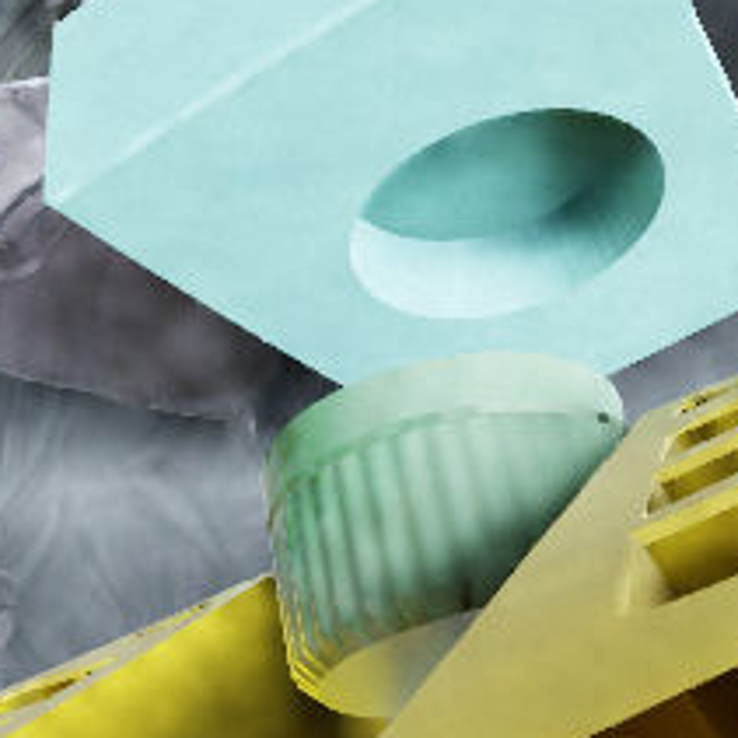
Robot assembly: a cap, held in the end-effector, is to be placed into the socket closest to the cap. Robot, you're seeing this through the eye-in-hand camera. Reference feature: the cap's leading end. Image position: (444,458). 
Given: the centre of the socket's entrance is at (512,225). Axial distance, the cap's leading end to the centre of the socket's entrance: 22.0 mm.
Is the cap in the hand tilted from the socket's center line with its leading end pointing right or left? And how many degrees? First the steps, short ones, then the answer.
Leading end at (444,458)
10 mm back along its center line: (474,574)
If it were straight, that would be at (478,576)
The difference has a component of 2.3 px left
At about 13.61 px/mm, that's 2.3 / 13.61 = 0.2 mm
Its rear end leans asin(0.2 / 10) = 1° that way, so its leading end points right
So: Right, 1 deg
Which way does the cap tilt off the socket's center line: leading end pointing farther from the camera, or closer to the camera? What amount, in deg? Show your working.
If it were straight, the cap would be seen about 66° from end-on
It's seen about 63° from end-on
Its rear end leans 66 - 63 = 3° closer to the camera, so its leading end points farther from the camera
So: Farther, 3 deg
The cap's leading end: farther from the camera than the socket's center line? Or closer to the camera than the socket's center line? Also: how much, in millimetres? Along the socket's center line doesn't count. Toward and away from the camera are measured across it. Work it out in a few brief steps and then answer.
Leading end at (444,458), socket at (512,225)
Gap along the axis ≈ 22.0 mm
Pushed straight in, it lands at (386,237)
Its miss has a component of 24.0 px closer to the camera
Scale that way ≈ 6.49 px/mm
Offset = 24.0 / 6.49 = 3.7 mm
So: Closer, 3.7 mm
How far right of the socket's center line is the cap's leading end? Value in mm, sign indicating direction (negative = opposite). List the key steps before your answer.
Leading end at (444,458), socket at (512,225)
Gap along the axis ≈ 22.0 mm
Pushed straight in, it lands at (386,237)
Its miss has a component of 124.2 px left
Scale that way ≈ 11.04 px/mm
Offset = 124.2 / 11.04 = 11.3 mm
So: -11.3
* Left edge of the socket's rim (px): (355,272)
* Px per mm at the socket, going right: 10.8
